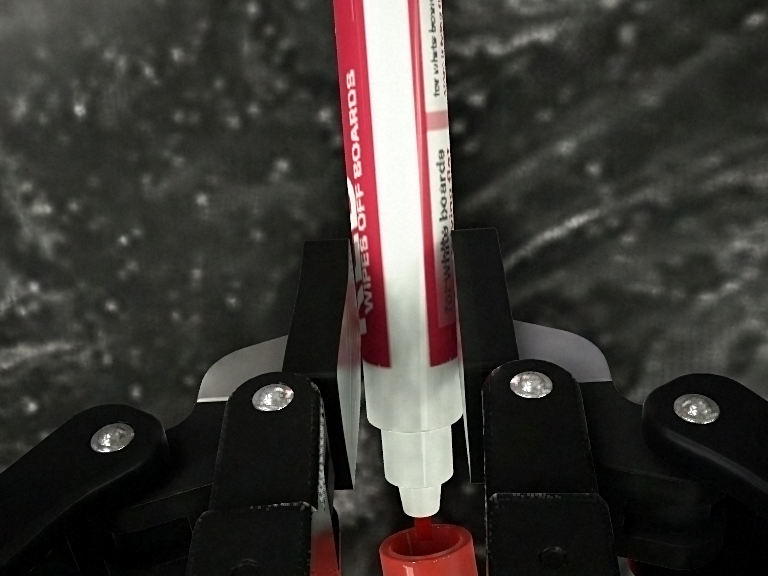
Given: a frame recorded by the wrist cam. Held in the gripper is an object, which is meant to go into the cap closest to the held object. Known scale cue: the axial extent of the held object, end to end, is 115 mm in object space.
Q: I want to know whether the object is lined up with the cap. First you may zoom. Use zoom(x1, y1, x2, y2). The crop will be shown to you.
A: zoom(310, 316, 570, 576)
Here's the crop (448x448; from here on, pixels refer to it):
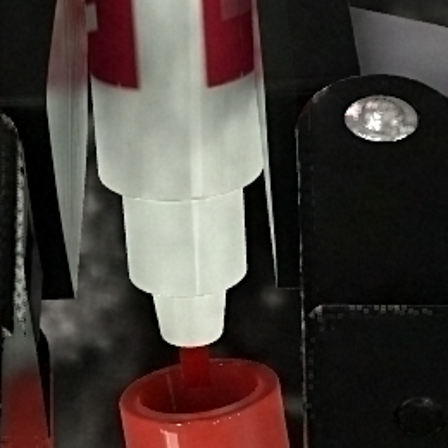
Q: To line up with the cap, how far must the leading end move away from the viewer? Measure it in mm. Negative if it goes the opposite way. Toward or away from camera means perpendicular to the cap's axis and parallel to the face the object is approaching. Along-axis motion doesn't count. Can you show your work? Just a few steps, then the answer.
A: Leading end at [195, 381], cap at [198, 388]
Gap along the axis ≈ 1.5 mm
Pushed straight in, it lands at [198, 394]
Its miss has a component of 5.8 px toward the viewer
Scale that way ≈ 3.61 px/mm
Offset = 5.8 / 3.61 = 1.6 mm
Final answer: 1.6
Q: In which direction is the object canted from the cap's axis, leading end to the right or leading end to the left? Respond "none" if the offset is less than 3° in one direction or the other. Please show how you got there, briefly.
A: Leading end at [195, 381]
30 mm back along its center line: [177, 109]
If it were straight, that would be at [151, 102]
The difference has a component of 24.5 px to the right
At about 9.83 px/mm, that's 24.5 / 9.83 = 2.5 mm
Its tail end leans asin(2.5 / 30) = 5° that way, so its leading end points to the left
Final answer: Left
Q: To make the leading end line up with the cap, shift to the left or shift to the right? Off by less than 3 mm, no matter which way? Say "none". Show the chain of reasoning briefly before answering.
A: Leading end at [195, 381], cap at [198, 388]
Gap along the axis ≈ 1.5 mm
Pushed straight in, it lands at [198, 394]
Its miss has a component of 1.4 px to the left
Scale that way ≈ 9.49 px/mm
Offset = 1.4 / 9.49 = 0.1 mm
Final answer: none
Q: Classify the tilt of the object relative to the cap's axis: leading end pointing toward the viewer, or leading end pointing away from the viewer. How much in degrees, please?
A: Away, 7°
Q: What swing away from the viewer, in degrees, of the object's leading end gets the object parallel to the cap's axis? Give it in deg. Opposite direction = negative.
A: -7
